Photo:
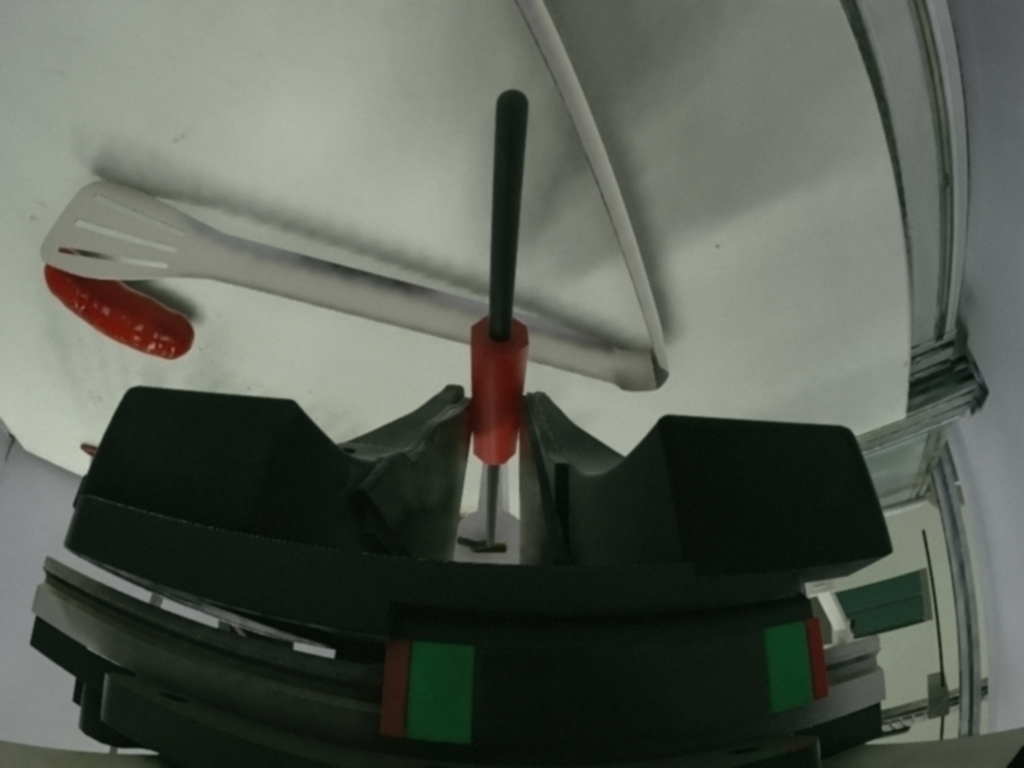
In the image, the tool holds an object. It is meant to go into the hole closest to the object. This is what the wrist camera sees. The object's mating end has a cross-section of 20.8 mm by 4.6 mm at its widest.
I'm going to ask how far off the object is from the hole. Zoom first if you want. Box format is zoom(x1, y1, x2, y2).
zoom(380, 450, 540, 610)
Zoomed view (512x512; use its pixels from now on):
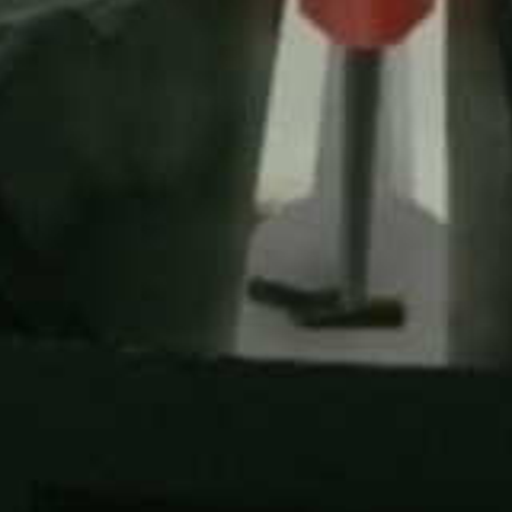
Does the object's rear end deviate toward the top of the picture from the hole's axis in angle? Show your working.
Leading end at [308, 310]
50 mm back along its center line: [304, 206]
If it were straight, that would be at [216, 251]
The difference has a component of 46.2 px toward the top of the picture
At about 6.5 px/mm, that's 46.2 / 6.5 = 7.1 mm
Its rear end leans asin(7.1 / 50) = 8° that way, so its leading end points toward the bottom of the picture
=> Yes
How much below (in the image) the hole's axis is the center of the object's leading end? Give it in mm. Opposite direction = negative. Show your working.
Leading end at [308, 310], hole at [346, 313]
Gap along the axis ≈ 15.3 mm
Pushed straight in, it lands at [331, 324]
Its miss has a component of 10.3 px toward the bottom of the picture
Scale that way ≈ 5.13 px/mm
Offset = 10.3 / 5.13 = 2.0 mm
=> 2.0
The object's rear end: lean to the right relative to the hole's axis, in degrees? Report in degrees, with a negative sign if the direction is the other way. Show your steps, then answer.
Leading end at [308, 310]
50 mm back along its center line: [304, 206]
If it were straight, that would be at [216, 251]
The difference has a component of 81.8 px to the right
At about 6.44 px/mm, that's 81.8 / 6.44 = 12.7 mm
Its rear end leans asin(12.7 / 50) = 15° that way, so its leading end points to the left
=> 15
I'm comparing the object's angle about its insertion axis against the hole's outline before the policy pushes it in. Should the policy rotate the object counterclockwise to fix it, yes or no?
No.
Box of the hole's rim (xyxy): [289, 298, 404, 329]
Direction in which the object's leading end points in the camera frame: [-0.06, 0.62, 0.78]
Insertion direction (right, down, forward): [0.20, 0.50, 0.84]
